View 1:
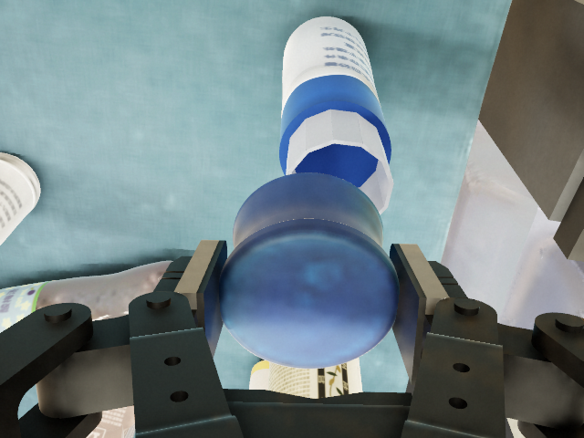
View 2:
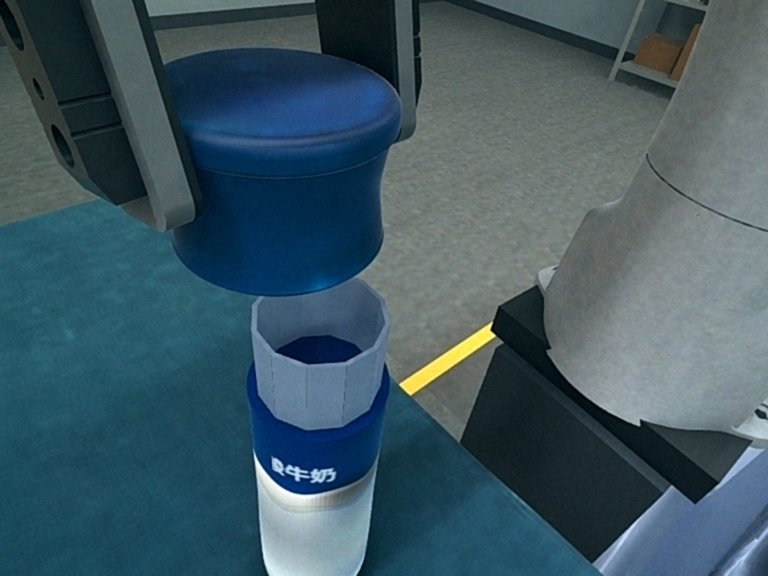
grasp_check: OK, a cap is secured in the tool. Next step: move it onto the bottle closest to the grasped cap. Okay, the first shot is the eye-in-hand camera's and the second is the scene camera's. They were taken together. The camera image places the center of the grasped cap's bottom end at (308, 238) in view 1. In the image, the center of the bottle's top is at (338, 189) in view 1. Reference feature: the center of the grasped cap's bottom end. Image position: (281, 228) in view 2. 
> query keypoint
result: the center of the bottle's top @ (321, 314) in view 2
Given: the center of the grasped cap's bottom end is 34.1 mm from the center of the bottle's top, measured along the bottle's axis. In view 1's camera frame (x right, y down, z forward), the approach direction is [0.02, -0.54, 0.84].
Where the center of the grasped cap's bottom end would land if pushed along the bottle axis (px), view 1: (307, 185)
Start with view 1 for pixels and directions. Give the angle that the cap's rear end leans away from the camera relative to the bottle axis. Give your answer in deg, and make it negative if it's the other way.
-1
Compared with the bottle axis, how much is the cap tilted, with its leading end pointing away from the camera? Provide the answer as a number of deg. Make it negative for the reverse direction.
+1
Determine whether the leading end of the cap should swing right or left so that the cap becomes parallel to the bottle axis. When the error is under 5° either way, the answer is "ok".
ok
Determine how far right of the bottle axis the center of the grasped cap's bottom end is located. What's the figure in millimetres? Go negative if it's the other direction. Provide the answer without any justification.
-11.2
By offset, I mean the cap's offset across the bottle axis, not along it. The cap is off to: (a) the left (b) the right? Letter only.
a
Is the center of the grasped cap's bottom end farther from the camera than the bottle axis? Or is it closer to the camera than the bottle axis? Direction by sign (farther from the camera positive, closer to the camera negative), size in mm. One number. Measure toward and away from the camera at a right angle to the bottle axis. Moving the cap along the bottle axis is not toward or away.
-2.6
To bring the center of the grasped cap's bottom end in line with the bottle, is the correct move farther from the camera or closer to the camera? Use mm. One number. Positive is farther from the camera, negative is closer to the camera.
+2.6
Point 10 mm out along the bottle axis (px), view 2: (321, 288)
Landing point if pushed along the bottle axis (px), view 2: (285, 330)
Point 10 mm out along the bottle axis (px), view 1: (340, 203)
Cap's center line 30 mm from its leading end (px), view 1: (308, 302)
